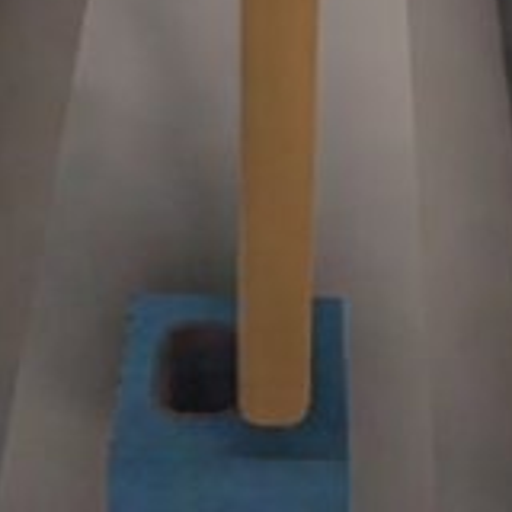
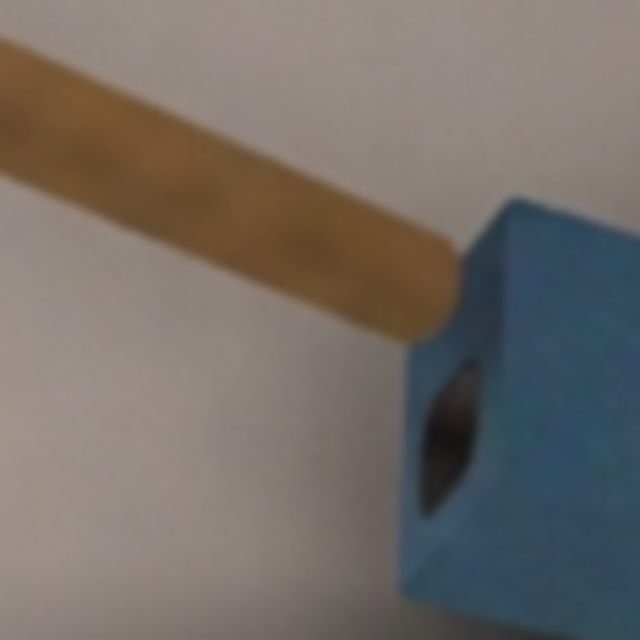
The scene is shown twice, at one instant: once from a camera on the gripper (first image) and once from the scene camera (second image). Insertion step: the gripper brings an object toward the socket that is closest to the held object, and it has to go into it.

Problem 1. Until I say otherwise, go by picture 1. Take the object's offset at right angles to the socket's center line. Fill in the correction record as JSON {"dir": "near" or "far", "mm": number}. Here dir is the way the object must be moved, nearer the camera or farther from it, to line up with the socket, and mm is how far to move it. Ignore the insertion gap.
{"dir": "far", "mm": 5.6}
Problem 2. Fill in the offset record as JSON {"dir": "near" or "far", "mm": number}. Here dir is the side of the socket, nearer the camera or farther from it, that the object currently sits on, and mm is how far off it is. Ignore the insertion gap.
{"dir": "near", "mm": 5.6}
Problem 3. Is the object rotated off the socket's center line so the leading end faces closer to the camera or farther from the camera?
farther
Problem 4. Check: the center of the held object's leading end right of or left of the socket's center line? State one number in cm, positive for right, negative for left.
0.73
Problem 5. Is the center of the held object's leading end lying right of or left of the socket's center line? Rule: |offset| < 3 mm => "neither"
right
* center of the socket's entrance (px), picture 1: [202, 368]
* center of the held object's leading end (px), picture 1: [274, 390]
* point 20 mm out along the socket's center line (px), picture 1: [201, 198]
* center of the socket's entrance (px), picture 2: [448, 439]
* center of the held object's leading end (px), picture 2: [438, 297]
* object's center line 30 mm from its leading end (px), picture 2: [62, 134]
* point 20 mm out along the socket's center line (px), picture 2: [188, 366]
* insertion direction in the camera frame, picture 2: [0.93, 0.19, 0.33]
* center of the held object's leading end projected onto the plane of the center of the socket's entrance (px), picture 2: [483, 311]
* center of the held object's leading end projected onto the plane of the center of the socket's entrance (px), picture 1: [273, 421]
